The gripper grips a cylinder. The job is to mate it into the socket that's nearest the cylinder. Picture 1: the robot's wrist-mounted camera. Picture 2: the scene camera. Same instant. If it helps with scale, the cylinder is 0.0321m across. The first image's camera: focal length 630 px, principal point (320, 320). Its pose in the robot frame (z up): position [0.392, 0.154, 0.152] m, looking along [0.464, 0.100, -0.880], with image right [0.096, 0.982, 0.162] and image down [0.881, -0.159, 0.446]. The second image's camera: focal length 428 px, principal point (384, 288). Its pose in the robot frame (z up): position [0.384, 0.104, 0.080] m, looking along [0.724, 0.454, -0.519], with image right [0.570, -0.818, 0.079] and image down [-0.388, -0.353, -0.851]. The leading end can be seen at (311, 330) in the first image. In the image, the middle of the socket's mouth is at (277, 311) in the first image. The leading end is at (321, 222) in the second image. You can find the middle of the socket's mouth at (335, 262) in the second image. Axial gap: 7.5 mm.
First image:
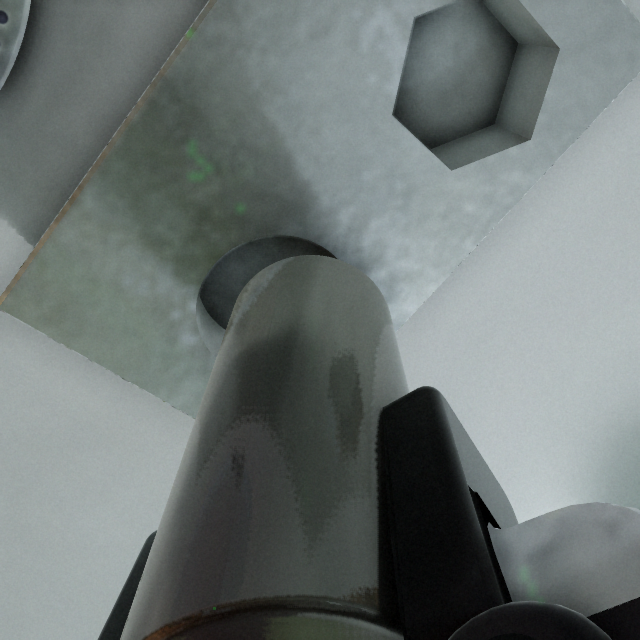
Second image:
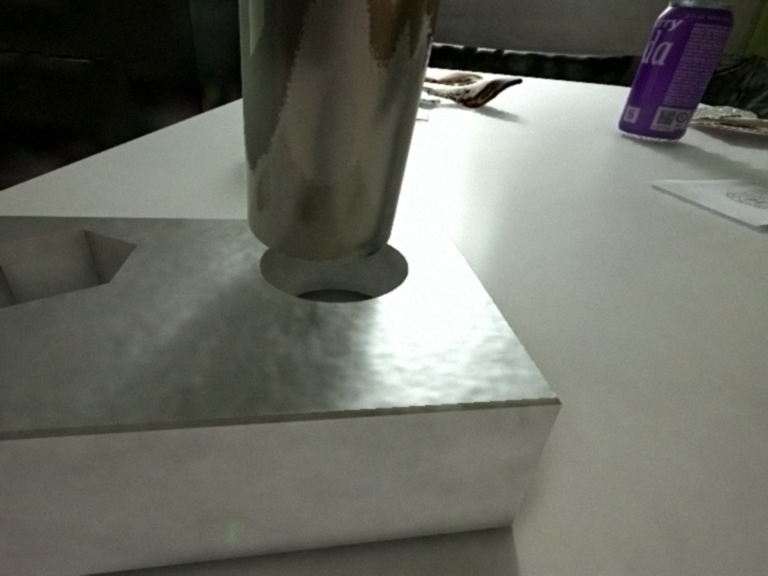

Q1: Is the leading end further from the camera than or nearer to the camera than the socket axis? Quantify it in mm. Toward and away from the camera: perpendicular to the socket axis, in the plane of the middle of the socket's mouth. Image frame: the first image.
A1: 2.4 mm further
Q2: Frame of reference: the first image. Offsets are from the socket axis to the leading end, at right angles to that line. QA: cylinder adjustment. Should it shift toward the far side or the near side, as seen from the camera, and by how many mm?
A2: Near side, 2.4 mm
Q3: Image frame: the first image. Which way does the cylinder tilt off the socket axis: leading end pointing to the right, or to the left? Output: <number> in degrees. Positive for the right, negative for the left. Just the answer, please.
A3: +9
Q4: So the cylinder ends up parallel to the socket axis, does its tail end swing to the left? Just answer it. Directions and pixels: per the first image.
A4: no
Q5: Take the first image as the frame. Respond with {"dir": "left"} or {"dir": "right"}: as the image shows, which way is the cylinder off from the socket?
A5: {"dir": "right"}
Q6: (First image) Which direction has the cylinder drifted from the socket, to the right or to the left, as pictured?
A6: It has drifted to the right.
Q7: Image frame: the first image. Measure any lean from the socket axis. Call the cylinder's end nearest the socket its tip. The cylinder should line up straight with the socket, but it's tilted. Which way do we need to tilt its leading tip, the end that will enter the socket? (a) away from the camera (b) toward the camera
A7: b
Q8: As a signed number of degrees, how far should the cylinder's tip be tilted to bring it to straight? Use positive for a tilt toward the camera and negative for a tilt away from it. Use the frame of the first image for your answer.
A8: +5°
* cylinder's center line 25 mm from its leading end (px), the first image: (308, 394)
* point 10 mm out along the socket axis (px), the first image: (282, 333)
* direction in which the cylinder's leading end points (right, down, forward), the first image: [0.01, -0.40, 0.91]
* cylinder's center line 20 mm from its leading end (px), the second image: (329, 135)
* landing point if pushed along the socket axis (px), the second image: (321, 251)
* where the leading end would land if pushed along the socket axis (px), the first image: (306, 314)
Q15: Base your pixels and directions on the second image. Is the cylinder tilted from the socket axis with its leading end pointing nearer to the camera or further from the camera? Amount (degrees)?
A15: 9° further
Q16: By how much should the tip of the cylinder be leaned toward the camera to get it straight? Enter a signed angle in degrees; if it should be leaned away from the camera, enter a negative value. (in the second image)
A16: 9°
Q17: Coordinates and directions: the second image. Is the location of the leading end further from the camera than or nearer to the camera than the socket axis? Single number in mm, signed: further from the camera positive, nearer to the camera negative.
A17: +5.1
